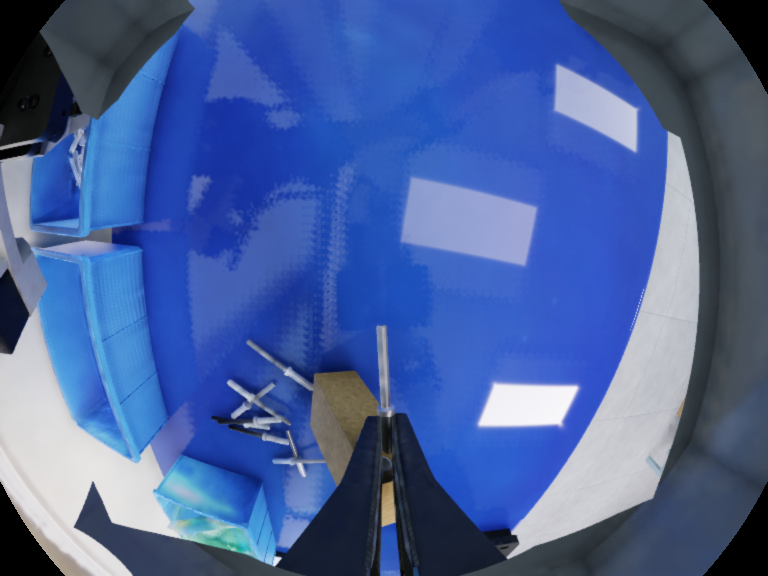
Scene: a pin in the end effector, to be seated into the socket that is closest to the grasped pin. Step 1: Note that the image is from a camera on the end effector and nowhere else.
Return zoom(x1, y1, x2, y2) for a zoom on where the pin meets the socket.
zoom(330, 370, 470, 510)
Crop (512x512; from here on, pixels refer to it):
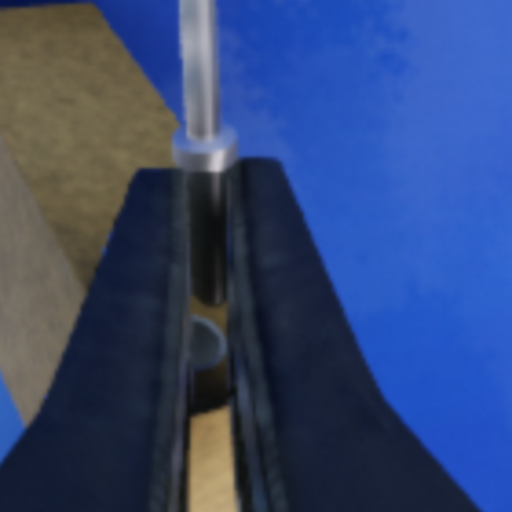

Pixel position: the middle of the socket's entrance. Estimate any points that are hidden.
(188, 341)

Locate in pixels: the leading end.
(213, 299)

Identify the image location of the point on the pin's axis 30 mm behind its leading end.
(199, 33)

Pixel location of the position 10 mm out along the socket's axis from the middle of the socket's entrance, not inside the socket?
(205, 280)

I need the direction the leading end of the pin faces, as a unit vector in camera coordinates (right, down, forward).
[0.05, 0.99, 0.12]

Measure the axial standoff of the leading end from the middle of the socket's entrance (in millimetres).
10.1 mm

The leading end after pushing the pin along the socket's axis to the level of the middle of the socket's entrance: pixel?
(195, 361)

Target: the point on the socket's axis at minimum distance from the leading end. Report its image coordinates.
(206, 279)

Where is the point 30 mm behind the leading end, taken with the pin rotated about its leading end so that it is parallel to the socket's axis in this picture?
(280, 60)

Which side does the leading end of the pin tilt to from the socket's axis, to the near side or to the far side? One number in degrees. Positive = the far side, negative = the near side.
-5

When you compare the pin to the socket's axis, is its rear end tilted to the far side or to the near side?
far side

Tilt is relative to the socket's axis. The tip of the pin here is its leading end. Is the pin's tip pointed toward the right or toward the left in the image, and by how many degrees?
Toward the right, 14°

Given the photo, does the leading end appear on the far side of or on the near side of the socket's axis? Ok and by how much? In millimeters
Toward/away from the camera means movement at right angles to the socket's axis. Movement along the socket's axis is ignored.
near side, 2.6 mm

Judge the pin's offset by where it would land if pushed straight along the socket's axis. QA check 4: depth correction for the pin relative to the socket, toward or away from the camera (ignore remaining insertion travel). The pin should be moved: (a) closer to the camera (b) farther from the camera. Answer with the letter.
b
